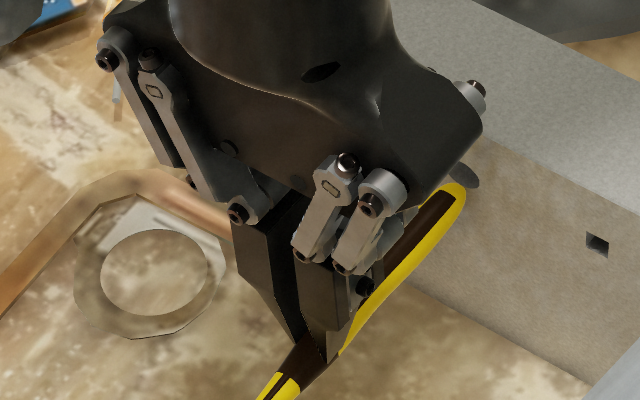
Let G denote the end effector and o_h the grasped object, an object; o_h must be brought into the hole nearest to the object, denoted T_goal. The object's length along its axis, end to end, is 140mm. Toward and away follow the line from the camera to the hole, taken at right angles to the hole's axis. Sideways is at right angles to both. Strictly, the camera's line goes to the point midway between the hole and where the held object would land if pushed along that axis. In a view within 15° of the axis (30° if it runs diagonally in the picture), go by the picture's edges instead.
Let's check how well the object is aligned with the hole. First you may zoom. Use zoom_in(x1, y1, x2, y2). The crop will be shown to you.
zoom_in(380, 140, 520, 280)
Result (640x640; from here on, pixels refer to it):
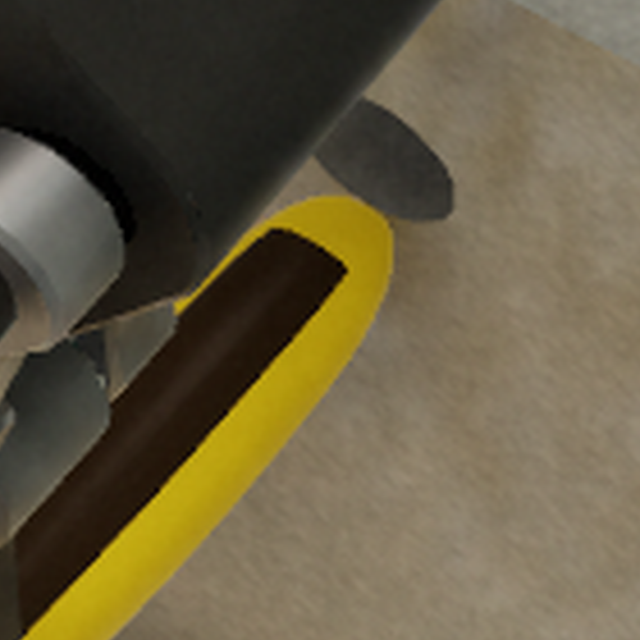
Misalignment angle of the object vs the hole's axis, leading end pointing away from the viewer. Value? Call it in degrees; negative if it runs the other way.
-1.3
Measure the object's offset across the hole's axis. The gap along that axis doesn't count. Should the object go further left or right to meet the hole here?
left
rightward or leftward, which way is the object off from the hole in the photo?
rightward
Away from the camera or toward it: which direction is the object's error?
Away from the camera.
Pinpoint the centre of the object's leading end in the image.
(365,214)
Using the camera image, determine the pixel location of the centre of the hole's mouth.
(373,154)
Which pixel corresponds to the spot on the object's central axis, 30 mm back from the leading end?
(80,539)
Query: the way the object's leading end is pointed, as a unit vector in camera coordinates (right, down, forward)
[0.60, -0.66, 0.45]
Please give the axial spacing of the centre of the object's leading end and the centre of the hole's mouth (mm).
0.9 mm
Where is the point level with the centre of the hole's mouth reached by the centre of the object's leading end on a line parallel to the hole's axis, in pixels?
(373,205)
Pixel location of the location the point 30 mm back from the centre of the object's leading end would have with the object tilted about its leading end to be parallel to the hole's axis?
(84,535)
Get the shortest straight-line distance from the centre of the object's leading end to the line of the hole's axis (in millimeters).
5.1 mm
